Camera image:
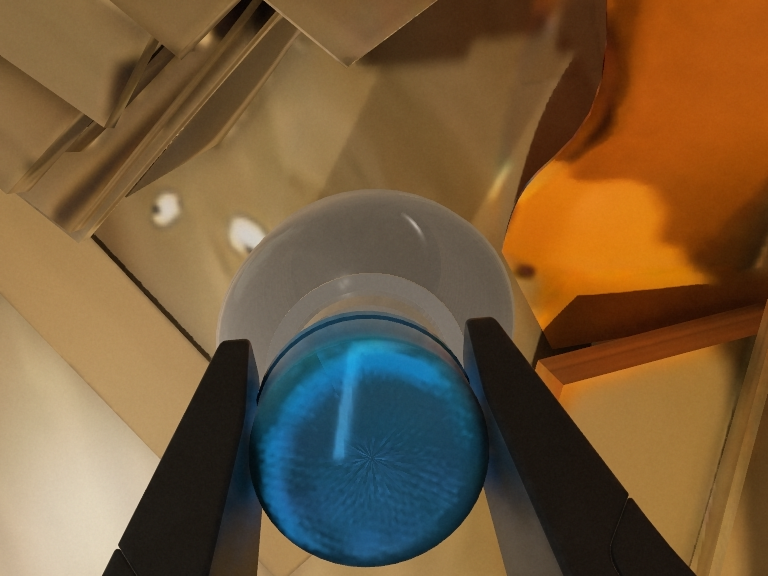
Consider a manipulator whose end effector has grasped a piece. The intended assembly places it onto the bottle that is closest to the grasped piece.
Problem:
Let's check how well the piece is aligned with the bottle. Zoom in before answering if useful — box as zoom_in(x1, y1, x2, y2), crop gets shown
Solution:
zoom_in(210, 230, 540, 560)
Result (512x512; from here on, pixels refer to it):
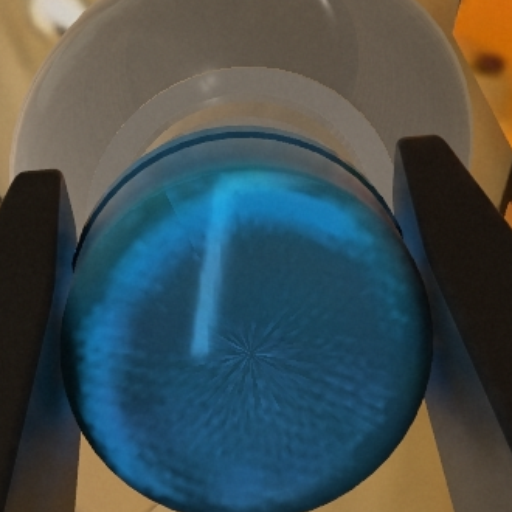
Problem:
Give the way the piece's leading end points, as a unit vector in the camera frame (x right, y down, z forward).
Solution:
[-0.07, -0.16, 0.98]
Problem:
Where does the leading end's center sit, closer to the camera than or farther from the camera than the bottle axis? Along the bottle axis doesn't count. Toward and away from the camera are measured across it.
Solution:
farther
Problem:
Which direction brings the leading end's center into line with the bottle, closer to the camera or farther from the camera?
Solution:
closer
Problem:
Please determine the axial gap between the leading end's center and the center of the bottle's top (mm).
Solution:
8 mm
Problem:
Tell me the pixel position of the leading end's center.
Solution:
(241,293)
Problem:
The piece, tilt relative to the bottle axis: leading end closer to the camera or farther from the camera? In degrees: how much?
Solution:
0°
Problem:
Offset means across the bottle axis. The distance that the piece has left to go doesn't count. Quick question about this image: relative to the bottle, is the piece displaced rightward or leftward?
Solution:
It's displaced leftward.
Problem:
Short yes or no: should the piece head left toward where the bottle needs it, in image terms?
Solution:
No
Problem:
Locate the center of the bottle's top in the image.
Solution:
(243,245)
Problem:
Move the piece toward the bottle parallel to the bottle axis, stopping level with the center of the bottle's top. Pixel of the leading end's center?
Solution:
(238,268)
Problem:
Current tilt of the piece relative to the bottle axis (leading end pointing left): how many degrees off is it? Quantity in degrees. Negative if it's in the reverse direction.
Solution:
0
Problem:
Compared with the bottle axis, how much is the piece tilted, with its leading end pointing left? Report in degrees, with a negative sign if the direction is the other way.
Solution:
0
